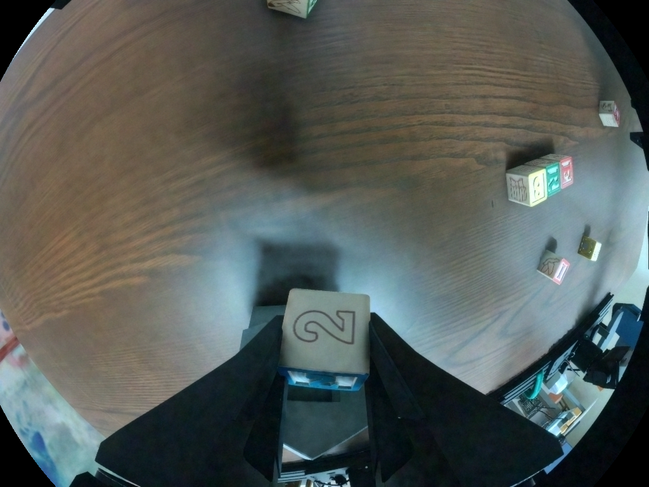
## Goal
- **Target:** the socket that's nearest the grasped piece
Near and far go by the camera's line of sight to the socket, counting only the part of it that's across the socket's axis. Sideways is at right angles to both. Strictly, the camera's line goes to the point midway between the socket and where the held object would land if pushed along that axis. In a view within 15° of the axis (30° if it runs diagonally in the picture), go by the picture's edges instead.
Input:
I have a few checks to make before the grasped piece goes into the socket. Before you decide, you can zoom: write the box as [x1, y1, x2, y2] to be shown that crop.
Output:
[240, 250, 410, 420]
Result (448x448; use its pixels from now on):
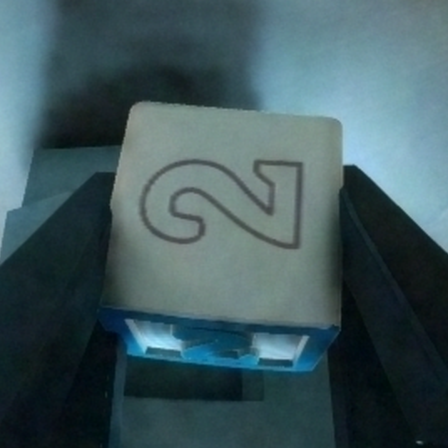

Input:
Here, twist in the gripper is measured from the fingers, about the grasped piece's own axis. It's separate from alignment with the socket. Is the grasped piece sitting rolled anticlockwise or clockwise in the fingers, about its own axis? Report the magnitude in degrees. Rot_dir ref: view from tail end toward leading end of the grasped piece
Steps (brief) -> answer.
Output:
Across its leading end, its midline runs from (136, 269) to (314, 285)
Square in the fingers, that would run from (135, 278) to (314, 276)
So it's rolled about 7° clockwise
Answer: Clockwise, 7°

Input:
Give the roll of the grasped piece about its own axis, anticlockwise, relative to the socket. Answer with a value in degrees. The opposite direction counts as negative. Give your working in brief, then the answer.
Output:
Across its leading end, its midline runs from (136, 269) to (314, 285)
Matched to the socket, that would run from (135, 279) to (314, 276)
So it's rolled about 7° clockwise
Answer: -7

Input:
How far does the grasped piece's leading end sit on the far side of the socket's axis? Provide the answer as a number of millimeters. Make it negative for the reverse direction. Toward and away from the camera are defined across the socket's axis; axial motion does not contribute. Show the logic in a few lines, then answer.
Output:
Leading end at (224, 279), socket at (189, 331)
Gap along the axis ≈ 36.4 mm
Pushed straight in, it lands at (185, 341)
Its miss has a component of 10.8 px nearer to the camera
Scale that way ≈ 4.3 px/mm
Offset = 10.8 / 4.3 = 2.5 mm
Answer: -2.5

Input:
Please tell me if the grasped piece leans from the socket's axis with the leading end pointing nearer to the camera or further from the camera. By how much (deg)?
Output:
Further, 10°

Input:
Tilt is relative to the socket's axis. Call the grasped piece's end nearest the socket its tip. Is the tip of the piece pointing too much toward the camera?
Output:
No

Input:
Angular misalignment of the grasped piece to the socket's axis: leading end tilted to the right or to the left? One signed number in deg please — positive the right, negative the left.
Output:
9

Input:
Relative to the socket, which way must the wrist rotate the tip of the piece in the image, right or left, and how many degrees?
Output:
Left, 9 degrees
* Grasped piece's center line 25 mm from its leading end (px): (225, 221)
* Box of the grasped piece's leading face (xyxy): [121, 190, 317, 372]
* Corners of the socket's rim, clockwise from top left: (119, 260), (257, 270), (264, 401), (112, 395)
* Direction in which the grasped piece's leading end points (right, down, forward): [0.00, 0.69, 0.72]
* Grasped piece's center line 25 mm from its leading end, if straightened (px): (266, 209)
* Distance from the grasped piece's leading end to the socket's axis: 2.6 mm
